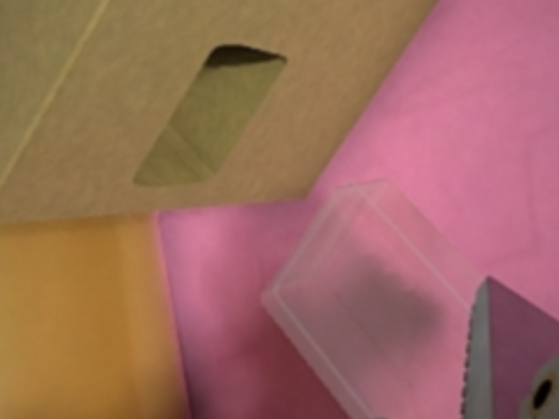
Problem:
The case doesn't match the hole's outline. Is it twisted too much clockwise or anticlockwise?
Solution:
anticlockwise
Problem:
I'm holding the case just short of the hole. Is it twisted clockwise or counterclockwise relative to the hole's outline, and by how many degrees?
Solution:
Counterclockwise, 6.4 degrees.
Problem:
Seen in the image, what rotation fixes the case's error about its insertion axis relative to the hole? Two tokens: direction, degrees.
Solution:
clockwise 6.4
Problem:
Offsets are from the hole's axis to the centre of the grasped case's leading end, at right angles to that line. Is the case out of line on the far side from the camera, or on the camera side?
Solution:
On the far side from the camera, 16.9 mm.
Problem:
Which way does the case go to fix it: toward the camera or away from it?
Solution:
Toward the camera, 16.9 mm.
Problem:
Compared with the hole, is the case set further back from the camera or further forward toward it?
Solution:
Further back
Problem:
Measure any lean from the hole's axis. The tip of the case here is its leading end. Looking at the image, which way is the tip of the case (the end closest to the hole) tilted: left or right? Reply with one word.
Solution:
right
